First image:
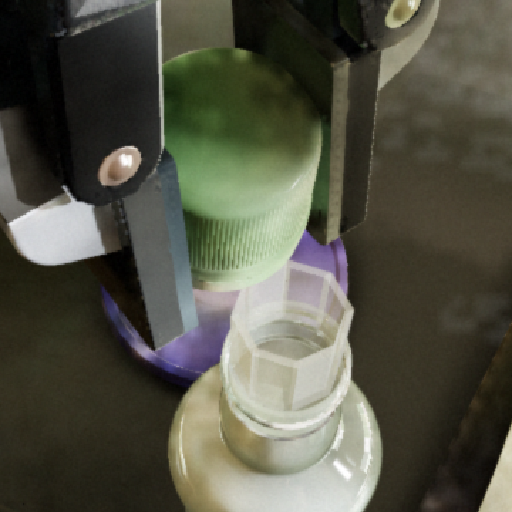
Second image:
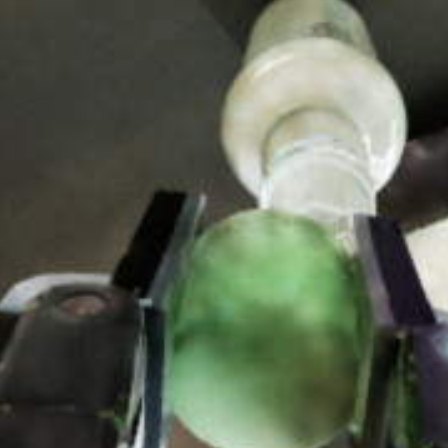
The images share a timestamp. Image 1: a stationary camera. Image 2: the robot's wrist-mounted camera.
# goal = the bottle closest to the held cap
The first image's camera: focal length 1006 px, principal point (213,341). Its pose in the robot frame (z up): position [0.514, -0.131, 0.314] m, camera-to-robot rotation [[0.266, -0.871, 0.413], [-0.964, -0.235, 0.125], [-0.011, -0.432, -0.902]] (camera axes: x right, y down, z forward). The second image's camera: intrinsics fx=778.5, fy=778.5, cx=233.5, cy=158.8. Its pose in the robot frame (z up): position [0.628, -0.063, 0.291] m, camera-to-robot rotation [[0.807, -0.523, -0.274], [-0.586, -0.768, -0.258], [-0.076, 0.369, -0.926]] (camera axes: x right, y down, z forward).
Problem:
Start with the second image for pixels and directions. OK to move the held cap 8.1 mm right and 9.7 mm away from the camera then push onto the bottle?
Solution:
No. Tilt the held cap's tail end 4 degrees toward the camera, pivoting on its leading end. Then make that move, and guide it straight on.
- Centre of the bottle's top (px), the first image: (292,312)
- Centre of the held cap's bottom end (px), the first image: (217,214)
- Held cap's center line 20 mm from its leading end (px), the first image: (222,137)
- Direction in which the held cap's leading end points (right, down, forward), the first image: [-0.02, 0.37, 0.93]
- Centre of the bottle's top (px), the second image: (319,251)
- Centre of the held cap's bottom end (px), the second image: (270,281)
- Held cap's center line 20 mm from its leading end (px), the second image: (262,373)
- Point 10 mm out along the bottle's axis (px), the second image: (320,278)
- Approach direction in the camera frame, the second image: [0.08, -0.37, 0.93]
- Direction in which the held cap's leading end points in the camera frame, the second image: [0.09, -0.44, 0.89]
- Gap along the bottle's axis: 27.3 mm
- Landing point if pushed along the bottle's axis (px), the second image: (275,203)
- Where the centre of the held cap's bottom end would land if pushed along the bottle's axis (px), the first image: (218,302)
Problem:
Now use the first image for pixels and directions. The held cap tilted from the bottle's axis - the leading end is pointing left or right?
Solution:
Left
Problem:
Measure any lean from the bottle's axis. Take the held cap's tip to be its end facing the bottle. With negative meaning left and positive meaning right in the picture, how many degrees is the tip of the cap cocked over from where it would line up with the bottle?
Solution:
-2°
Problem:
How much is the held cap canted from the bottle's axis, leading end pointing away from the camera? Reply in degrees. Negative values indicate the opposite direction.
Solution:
+4
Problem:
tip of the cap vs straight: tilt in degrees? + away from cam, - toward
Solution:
+4°
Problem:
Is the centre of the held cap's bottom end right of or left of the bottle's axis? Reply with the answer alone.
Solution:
Left
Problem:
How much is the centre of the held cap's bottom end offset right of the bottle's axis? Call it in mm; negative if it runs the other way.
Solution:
-12.5
